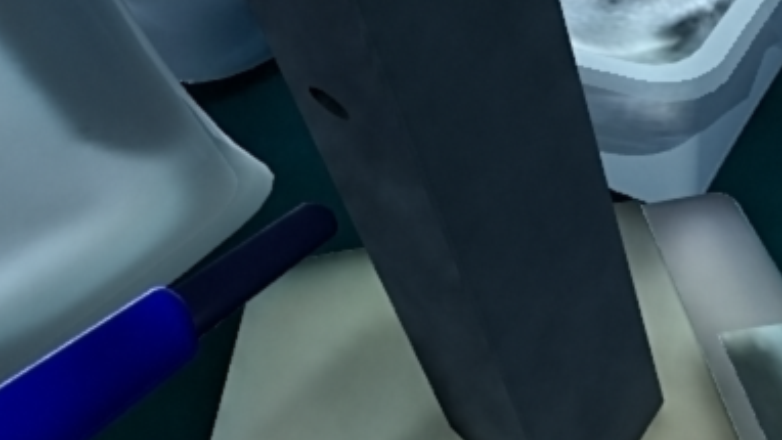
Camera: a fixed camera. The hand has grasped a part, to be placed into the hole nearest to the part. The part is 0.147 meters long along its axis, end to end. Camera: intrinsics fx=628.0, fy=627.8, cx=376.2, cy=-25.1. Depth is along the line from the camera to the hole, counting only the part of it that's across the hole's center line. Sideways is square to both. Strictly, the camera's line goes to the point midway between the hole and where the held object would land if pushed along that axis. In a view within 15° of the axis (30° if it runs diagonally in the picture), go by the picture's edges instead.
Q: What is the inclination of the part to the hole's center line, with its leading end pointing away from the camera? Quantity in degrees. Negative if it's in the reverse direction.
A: 5
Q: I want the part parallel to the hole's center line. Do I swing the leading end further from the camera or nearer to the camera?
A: Nearer
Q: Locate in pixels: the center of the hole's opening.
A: (328, 103)
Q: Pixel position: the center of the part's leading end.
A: (332, 208)
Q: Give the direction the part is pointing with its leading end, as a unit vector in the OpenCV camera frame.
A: [0.76, -0.36, 0.54]
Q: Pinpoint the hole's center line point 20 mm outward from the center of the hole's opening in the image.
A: (190, 207)
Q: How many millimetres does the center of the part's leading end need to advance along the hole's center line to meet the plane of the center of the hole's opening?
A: 7 mm
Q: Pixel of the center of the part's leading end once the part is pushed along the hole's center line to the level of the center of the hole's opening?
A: (373, 173)
